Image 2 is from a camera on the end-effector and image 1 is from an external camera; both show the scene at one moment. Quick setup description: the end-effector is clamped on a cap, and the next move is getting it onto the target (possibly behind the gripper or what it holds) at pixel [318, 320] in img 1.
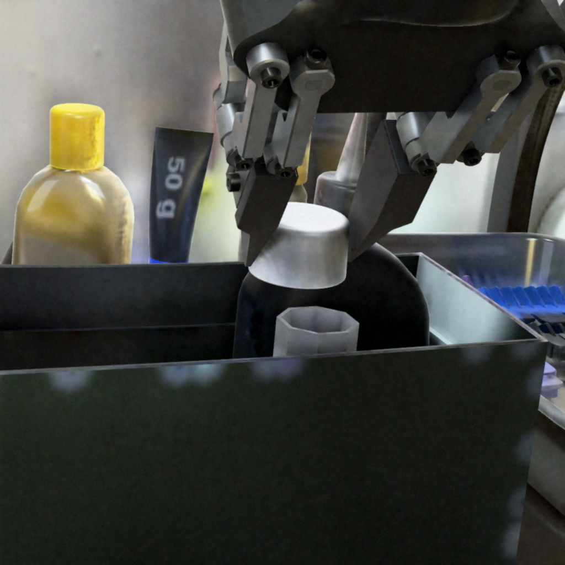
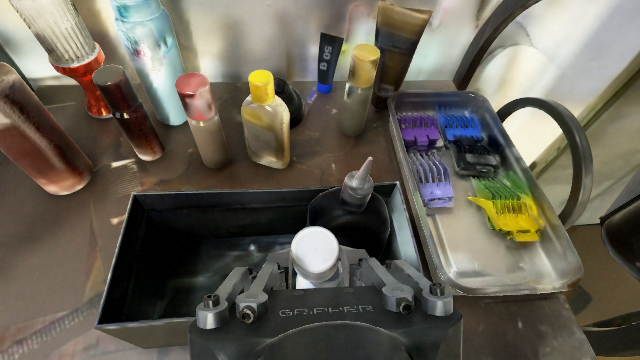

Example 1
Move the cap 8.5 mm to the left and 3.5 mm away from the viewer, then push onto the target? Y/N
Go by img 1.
No. That move goes the wrong way. Move the cap 8.5 mm to the right and 3.5 mm away from the viewer. Then slide it straight on.
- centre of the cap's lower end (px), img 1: [297, 272]
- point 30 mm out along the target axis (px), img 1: [327, 233]
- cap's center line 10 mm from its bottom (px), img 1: [299, 242]
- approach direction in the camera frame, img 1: [-0.09, 0.94, 0.32]
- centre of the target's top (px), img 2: [326, 266]
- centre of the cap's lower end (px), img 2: [315, 258]
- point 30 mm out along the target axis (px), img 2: [330, 250]
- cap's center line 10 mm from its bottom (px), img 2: [315, 253]
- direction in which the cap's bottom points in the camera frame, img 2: [-0.04, 0.54, 0.84]
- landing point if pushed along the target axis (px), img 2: [314, 267]
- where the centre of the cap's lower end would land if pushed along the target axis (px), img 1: [292, 321]
